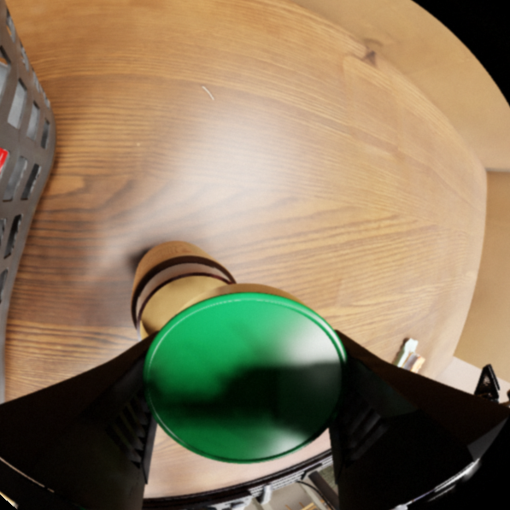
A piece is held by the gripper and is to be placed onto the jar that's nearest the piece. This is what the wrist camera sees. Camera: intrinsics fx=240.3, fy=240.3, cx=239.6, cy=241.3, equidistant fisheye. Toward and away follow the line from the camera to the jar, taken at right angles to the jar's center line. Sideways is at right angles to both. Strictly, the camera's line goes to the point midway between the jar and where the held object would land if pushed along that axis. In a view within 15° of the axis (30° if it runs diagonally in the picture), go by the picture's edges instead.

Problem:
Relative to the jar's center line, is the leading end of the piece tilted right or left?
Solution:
right
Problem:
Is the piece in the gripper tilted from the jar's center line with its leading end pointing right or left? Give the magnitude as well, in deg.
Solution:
right, 14°
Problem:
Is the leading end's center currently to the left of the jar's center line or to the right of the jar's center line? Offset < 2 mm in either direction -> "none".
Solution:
right
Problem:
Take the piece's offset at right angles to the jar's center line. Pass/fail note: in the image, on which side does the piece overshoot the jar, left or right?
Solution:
Right
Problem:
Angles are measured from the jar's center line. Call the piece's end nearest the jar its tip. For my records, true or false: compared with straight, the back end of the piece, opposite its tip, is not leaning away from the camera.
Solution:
True
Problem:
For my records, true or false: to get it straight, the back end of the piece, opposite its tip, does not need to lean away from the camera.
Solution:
False
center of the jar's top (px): [195, 328]
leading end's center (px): [245, 368]
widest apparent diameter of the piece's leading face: 170 px
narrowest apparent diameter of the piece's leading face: 148 px
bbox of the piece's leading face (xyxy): [159, 283, 329, 432]
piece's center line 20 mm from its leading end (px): [247, 396]
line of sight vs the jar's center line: 31°
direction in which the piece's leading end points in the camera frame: [-0.01, 0.07, 1.00]
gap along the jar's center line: 37.6 mm
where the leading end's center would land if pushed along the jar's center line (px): [216, 325]
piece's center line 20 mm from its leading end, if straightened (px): [269, 402]
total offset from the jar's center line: 10.9 mm
